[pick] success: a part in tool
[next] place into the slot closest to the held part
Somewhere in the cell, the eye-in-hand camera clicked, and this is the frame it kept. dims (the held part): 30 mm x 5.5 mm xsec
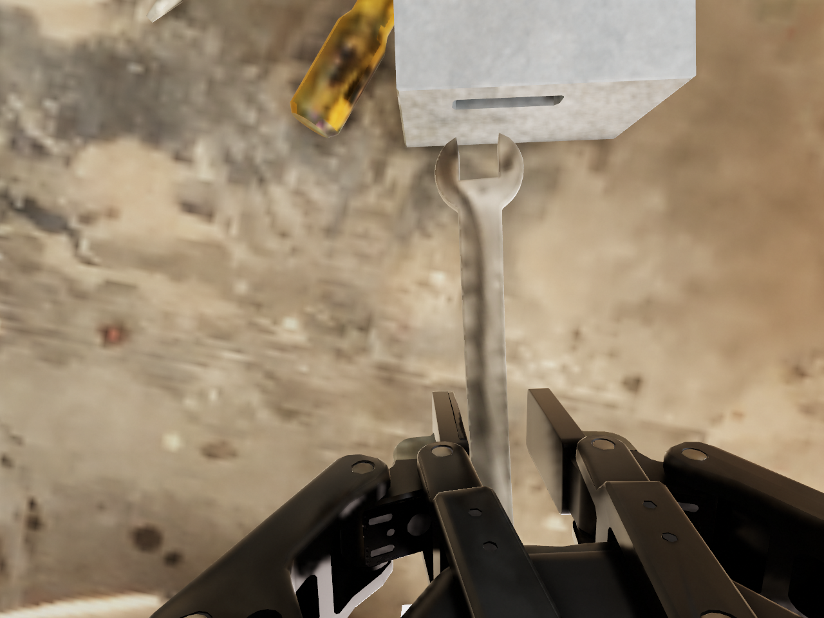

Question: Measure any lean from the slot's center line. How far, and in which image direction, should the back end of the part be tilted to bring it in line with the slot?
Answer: 2° to the left
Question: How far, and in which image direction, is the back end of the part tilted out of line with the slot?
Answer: 2° to the right
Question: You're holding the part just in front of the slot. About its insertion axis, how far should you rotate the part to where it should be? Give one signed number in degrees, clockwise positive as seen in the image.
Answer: +7°
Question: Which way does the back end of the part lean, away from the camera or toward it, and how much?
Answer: Toward the camera, 10 degrees.
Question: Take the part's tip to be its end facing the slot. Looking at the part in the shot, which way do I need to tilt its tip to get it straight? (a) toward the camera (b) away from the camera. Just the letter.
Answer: a
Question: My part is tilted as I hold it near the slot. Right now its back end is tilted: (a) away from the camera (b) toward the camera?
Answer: b
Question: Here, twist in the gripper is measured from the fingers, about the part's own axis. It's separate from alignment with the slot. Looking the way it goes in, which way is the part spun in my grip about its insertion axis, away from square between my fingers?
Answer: Counterclockwise
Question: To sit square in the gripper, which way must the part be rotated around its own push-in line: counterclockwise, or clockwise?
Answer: It must be rotated clockwise, by 10 degrees.
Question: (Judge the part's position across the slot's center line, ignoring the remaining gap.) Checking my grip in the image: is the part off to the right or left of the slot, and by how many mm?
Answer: Left, 9.7 mm
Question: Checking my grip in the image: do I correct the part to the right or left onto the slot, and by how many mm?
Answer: Right, 9.7 mm
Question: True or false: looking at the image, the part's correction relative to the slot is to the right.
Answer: True
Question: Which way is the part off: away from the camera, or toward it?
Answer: away
